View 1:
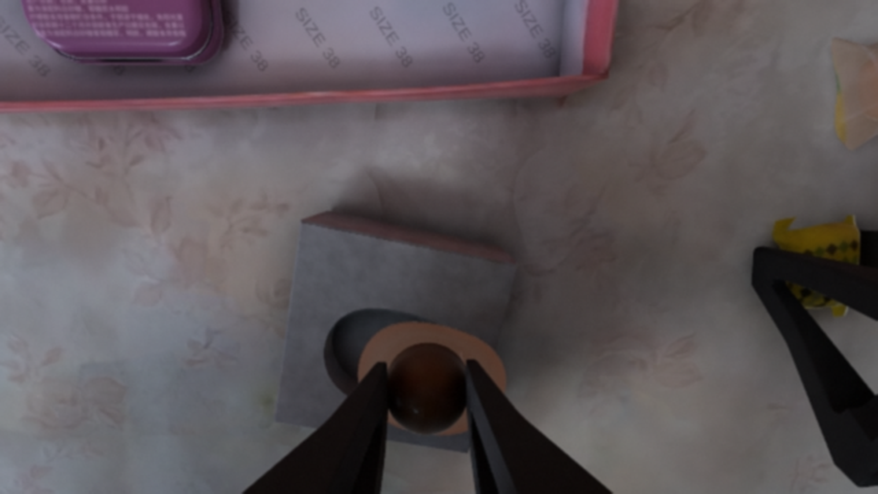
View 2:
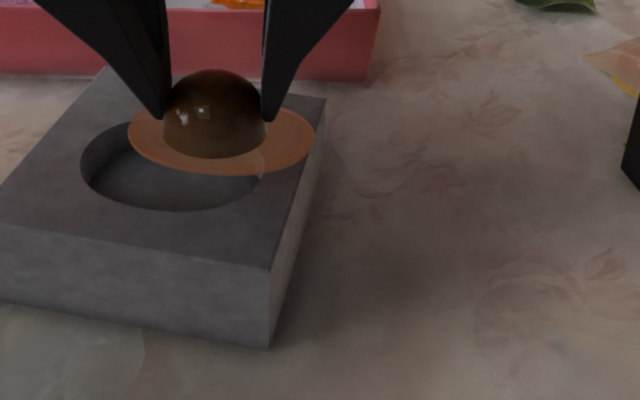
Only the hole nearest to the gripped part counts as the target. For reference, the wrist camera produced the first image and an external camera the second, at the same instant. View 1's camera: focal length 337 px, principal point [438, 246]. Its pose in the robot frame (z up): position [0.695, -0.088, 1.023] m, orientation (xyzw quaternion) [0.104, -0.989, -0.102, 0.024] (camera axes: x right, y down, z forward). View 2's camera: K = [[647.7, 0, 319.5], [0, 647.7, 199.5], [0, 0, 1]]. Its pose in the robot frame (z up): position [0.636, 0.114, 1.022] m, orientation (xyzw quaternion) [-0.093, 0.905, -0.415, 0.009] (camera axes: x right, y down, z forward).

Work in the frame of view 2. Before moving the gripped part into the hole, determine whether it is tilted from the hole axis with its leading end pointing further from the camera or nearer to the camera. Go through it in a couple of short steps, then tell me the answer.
Leading end at [222, 132]
10 mm back along its center line: [221, 98]
If it were straight, that would be at [221, 100]
The difference has a component of 1.7 px further from the camera
At about 2.1 px/mm, that's 1.7 / 2.1 = 0.8 mm
Its tail end leans asin(0.8 / 10) = 5° that way, so its leading end points nearer to the camera
Answer: Nearer

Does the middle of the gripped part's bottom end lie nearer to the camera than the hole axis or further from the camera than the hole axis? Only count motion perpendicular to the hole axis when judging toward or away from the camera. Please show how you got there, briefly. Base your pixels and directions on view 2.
View 2: leading end at [222, 132], hole at [173, 160]
View 1: leading end at [432, 376], hole at [394, 359]
Let g be the gap along the axis, d the offset away from view 2's camera, and s the offset to the right in view 2
s ≈ 13.7 mm
In view 2 it looks 6.3 mm out along the axis: 0.79 g + 0.61 d - 0.03 s = 6.3
In view 1 it looks 3.3 mm out along the axis: 0.51 g - 0.81 d - 0.3 s = 3.3
Solving: g = 10.5 mm, d = -2.6 mm
Answer: Nearer
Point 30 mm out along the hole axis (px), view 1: [383, 417]
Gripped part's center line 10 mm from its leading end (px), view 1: [432, 393]
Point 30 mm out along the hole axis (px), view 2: [163, 64]
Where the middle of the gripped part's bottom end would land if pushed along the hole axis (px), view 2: [224, 162]
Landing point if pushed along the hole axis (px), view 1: [432, 360]

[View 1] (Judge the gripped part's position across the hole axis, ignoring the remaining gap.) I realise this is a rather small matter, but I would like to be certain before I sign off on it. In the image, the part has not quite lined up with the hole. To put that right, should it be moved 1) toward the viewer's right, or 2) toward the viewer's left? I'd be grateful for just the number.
2

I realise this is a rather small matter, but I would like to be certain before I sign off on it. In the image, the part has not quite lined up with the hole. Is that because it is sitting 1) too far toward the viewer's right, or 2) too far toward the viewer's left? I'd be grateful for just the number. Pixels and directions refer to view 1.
1
